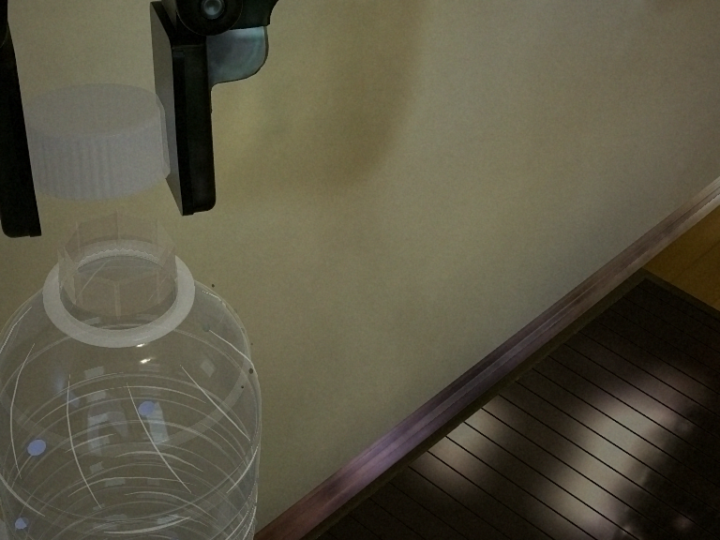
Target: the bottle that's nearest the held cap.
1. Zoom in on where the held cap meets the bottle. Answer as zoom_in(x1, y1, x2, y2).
zoom_in(0, 100, 310, 410)
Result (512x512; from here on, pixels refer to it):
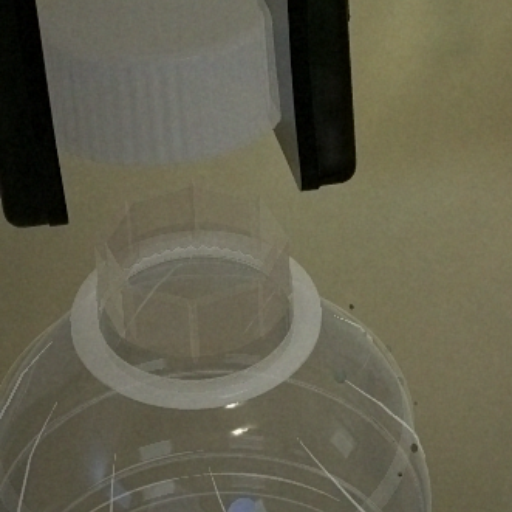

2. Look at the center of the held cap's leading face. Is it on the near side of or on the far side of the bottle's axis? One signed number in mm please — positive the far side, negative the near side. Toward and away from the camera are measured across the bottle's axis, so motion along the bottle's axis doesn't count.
5.4

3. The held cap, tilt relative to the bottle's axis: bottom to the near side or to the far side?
Near side

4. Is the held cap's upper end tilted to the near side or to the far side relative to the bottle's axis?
Far side

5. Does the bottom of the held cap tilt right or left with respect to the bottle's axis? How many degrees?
Right, 2°

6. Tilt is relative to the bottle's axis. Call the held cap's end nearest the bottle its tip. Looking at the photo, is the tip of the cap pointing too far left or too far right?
It's pointing too far right.

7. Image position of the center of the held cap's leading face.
[163, 114]

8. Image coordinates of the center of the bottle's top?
[192, 241]

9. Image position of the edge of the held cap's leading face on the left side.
[40, 124]

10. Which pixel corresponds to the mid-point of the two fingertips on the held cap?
[174, 168]

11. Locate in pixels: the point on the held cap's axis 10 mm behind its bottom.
[155, 38]

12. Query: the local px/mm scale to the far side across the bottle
5.4

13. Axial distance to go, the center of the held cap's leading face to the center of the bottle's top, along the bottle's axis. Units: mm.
16.0 mm

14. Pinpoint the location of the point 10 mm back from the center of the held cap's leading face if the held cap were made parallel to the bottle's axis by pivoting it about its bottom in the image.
[158, 48]

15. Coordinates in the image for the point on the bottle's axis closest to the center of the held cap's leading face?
[186, 142]

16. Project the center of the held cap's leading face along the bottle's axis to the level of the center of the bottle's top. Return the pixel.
[170, 213]
